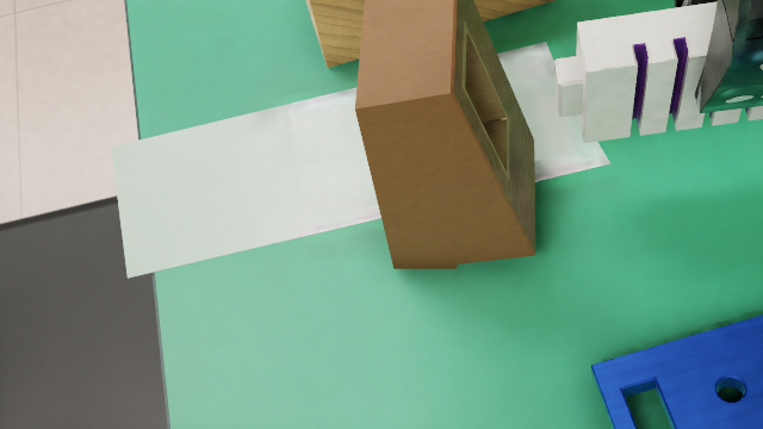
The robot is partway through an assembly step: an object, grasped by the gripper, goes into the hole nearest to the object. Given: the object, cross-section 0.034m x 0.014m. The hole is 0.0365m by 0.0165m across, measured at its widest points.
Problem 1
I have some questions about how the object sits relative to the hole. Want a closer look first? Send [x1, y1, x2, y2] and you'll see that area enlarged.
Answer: [400, 0, 720, 320]
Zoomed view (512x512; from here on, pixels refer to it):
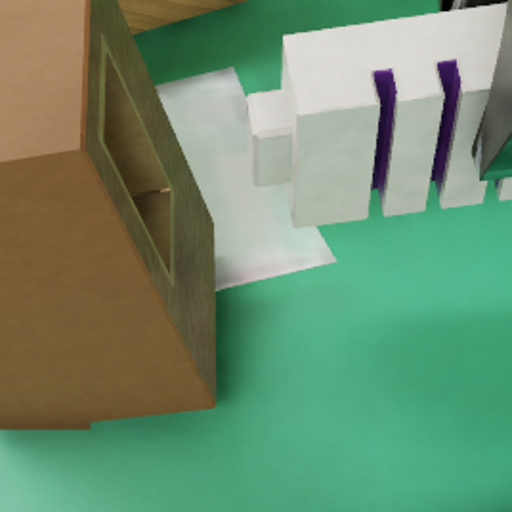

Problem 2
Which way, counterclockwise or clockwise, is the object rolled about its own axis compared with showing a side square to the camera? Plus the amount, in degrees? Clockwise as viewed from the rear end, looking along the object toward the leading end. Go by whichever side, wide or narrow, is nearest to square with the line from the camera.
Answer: clockwise, 32°

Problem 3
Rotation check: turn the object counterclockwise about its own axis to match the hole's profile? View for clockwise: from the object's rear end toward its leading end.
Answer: no

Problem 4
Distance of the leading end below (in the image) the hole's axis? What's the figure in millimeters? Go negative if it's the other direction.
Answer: -1.1

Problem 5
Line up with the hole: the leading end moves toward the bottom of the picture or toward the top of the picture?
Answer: down

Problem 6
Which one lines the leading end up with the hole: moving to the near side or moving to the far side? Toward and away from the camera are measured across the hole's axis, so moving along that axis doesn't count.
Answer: near side

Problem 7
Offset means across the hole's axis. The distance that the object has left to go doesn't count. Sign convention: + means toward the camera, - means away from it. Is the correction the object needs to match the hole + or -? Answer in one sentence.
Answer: The correction is +.

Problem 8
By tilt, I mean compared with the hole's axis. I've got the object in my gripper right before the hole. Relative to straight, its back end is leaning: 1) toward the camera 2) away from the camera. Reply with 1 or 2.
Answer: 2

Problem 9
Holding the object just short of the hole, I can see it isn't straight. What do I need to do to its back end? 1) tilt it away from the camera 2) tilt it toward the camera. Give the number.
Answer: 2

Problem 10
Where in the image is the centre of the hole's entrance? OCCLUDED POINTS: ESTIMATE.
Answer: x=139, y=167

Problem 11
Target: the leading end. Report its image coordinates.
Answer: x=249, y=142

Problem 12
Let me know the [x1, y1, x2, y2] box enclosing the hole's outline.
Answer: [103, 49, 170, 275]

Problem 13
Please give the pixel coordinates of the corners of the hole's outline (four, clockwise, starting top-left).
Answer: x=106, y=49, x=170, y=189, x=170, y=275, x=103, y=141

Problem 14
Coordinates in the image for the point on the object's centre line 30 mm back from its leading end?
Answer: x=448, y=113

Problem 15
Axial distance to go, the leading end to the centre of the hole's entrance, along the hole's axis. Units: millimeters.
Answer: 15.1 mm

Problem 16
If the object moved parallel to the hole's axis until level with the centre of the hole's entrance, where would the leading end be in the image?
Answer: x=154, y=157

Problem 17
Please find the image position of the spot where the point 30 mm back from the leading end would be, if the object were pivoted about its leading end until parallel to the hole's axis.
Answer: x=451, y=109
